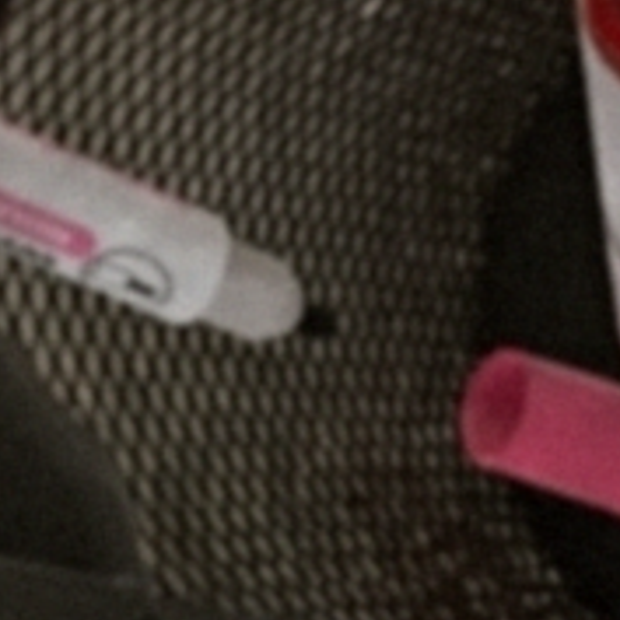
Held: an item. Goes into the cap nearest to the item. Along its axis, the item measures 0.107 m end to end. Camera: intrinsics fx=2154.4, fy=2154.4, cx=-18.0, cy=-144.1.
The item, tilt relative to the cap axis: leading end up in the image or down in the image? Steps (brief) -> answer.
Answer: Leading end at (339, 332)
30 mm back along its center line: (53, 207)
If it were straight, that would be at (42, 229)
The difference has a component of 24.5 px up in the image
At about 11.77 px/mm, that's 24.5 / 11.77 = 2.1 mm
Its tail end leans asin(2.1 / 30) = 4° that way, so its leading end points down in the image
Answer: down
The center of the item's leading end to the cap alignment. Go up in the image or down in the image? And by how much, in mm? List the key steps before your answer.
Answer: Leading end at (339, 332), cap at (494, 405)
Gap along the axis ≈ 17.4 mm
Pushed straight in, it lands at (500, 388)
Its miss has a component of 18.2 px up in the image
Scale that way ≈ 11.04 px/mm
Offset = 18.2 / 11.04 = 1.6 mm
Answer: down, 1.6 mm
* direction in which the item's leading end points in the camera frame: [0.86, 0.42, 0.28]
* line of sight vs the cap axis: 57°
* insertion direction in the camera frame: [0.90, 0.36, 0.27]
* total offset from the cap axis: 1.7 mm
